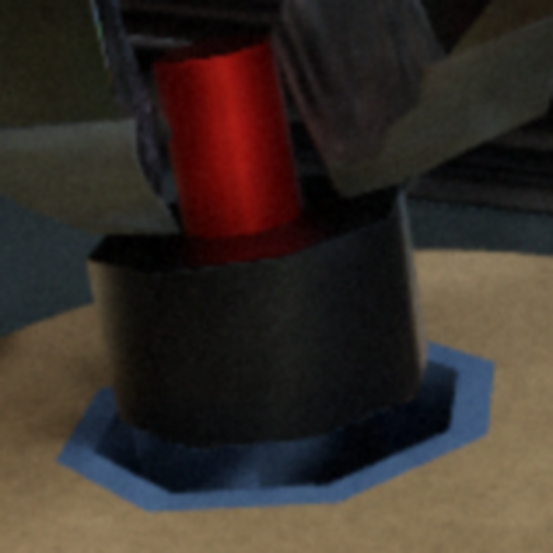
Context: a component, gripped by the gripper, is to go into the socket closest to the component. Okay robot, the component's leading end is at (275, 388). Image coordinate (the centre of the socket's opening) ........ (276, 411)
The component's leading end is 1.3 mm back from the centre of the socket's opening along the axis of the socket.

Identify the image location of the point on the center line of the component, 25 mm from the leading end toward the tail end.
(219, 89)
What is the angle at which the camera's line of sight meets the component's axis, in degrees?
70 deg
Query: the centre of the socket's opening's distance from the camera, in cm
14.4 cm
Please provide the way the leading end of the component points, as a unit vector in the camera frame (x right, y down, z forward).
[0.21, 0.95, 0.23]
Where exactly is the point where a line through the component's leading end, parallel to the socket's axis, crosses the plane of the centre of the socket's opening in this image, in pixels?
(278, 402)
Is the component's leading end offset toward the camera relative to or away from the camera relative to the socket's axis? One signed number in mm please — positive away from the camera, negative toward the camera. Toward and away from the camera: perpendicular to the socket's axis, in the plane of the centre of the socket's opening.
1.6
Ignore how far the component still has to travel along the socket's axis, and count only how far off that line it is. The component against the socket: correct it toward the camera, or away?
toward the camera
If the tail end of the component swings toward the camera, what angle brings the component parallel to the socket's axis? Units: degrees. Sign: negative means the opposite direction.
2
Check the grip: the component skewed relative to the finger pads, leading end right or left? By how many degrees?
right, 1 deg
